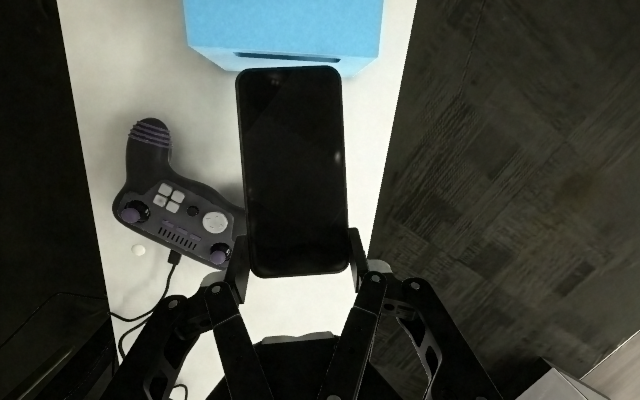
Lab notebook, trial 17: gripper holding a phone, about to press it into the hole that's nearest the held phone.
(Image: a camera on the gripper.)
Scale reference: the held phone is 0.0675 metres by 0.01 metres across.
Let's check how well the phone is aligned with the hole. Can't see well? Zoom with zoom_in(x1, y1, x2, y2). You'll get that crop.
zoom_in(130, 0, 510, 380)
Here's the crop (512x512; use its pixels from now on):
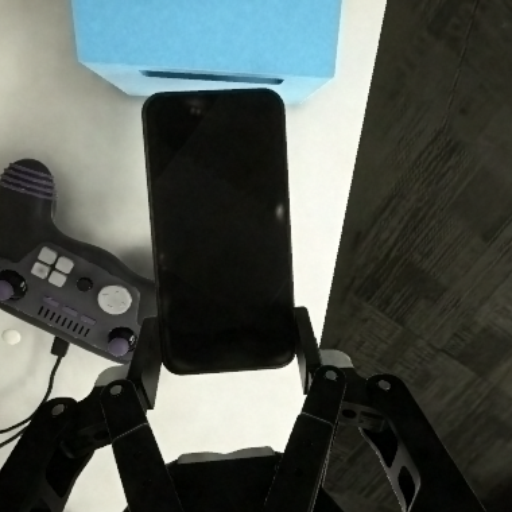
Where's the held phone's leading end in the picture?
(213, 93)
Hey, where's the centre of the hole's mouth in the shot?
(213, 77)
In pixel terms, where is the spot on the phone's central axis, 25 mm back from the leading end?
(216, 146)
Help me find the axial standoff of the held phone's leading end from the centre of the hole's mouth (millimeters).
9
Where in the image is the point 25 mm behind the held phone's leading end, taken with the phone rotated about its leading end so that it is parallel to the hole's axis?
(213, 148)
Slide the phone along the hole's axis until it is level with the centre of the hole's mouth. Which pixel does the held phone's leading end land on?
(213, 71)
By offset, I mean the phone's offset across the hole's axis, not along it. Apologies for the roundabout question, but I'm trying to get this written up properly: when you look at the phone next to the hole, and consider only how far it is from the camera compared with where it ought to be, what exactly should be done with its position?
Move it farther from the camera
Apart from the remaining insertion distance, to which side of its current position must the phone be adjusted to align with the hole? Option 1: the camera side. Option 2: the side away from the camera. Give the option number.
2
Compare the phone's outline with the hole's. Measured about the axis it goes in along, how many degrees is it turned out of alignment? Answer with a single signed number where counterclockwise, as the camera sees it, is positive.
+2.4 degrees
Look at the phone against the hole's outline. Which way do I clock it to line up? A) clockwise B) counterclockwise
A
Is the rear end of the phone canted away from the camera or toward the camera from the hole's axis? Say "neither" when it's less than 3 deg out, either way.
toward
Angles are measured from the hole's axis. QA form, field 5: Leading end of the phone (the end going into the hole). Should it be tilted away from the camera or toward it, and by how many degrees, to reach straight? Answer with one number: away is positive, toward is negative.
-14.2°
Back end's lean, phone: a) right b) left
a
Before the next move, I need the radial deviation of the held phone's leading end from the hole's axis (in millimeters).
12
